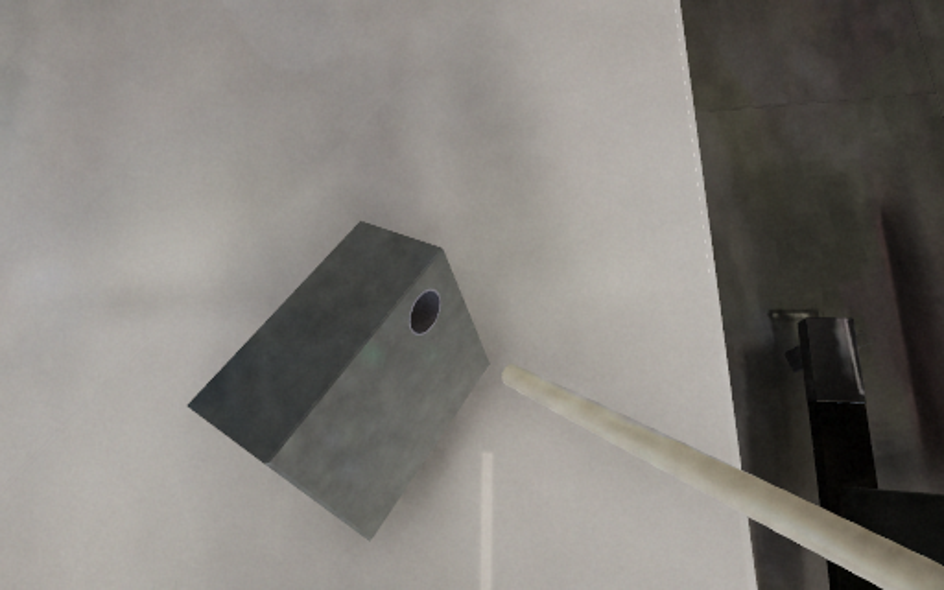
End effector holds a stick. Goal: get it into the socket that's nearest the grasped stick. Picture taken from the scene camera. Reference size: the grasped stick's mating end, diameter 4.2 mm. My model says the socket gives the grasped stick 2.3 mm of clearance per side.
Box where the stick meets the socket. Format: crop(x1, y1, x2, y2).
crop(260, 130, 680, 550)
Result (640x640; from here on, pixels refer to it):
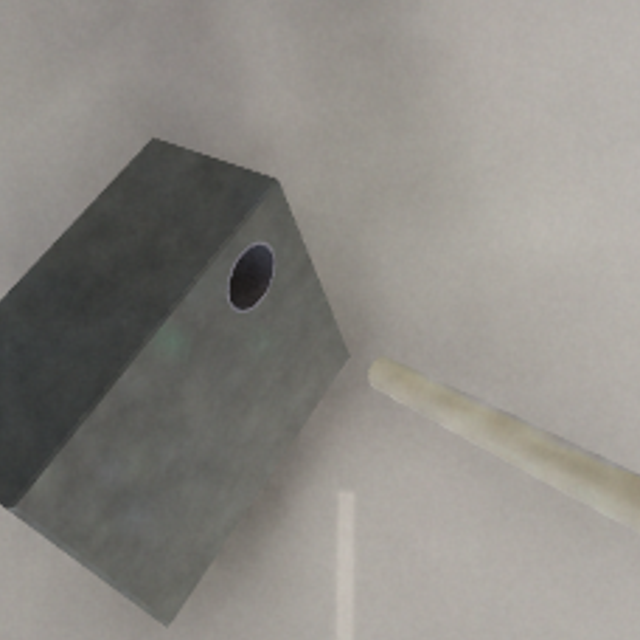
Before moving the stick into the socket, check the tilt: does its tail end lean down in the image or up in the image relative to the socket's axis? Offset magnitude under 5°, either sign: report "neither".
neither
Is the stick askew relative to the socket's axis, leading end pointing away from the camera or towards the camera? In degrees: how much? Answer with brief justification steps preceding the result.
If it were straight, the stick would be seen about 66° from end-on
It's seen about 59° from end-on
Its tail end leans 66 - 59 = 7° towards the camera, so its leading end points away from the camera
Final answer: 7° away
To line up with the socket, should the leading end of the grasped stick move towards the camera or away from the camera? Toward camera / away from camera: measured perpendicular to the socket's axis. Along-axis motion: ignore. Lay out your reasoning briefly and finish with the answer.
Leading end at (375,369), socket at (251,277)
Gap along the axis ≈ 23.6 mm
Pushed straight in, it lands at (211,296)
Its miss has a component of 29.5 px towards the camera
Scale that way ≈ 4.67 px/mm
Offset = 29.5 / 4.67 = 6.3 mm
Final answer: Away
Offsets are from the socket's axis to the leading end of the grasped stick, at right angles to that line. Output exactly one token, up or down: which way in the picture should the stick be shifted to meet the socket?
up
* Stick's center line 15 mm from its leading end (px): (496,430)
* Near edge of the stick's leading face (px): (367,365)
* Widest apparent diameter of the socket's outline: 69 px
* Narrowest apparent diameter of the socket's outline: 39 px
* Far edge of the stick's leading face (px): (383,372)
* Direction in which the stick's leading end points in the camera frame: [-0.73, -0.30, 0.61]
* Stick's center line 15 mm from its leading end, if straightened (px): (504,426)
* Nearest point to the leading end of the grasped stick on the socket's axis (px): (410,343)
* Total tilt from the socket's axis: 8°
